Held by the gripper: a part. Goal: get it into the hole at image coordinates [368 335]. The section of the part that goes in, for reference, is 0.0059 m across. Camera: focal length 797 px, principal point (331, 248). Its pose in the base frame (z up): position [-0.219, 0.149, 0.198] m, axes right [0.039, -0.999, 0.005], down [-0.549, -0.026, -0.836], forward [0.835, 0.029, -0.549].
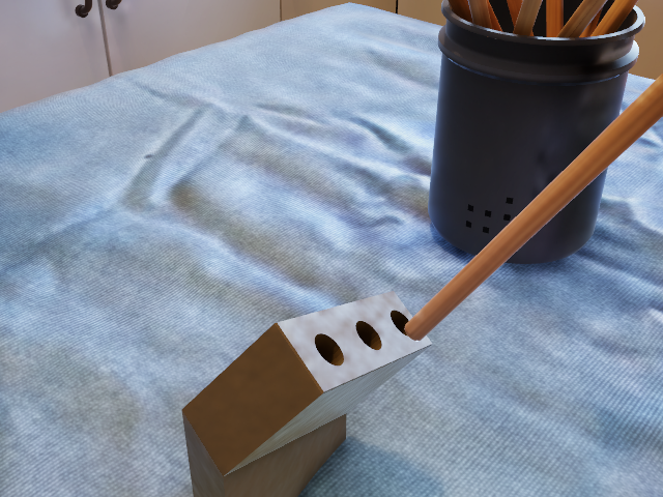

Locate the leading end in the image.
(410, 335)
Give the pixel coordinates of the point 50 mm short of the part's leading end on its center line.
(553, 199)
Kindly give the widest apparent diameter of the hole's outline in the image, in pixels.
36 px
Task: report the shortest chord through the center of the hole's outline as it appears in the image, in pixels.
17 px
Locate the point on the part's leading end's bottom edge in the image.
(417, 343)
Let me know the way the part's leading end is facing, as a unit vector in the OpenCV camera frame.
[-0.66, 0.69, 0.30]
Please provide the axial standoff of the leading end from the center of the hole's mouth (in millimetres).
11.8 mm
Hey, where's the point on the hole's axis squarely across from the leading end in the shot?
(398, 309)
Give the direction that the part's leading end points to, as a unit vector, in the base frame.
[-0.15, 0.65, -0.74]
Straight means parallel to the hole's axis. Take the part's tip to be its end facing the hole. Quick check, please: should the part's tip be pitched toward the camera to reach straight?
No
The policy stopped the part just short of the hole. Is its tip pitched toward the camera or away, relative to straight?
Its tip is pitched toward the camera.
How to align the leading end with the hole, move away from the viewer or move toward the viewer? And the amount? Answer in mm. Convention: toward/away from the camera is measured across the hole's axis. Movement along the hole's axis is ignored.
Away, 4.7 mm
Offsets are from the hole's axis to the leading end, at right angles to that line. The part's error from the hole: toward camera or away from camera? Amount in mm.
Toward camera, 4.7 mm.
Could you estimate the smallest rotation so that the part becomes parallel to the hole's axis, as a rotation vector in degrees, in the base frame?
[-1, -7, -6]
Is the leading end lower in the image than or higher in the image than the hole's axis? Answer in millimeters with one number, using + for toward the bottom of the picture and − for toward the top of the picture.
6.9
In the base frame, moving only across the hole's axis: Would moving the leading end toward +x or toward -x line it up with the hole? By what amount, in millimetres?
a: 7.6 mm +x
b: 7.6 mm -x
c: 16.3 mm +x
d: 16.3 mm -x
a
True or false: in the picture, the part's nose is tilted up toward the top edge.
False
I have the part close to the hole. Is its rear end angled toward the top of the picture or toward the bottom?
Top
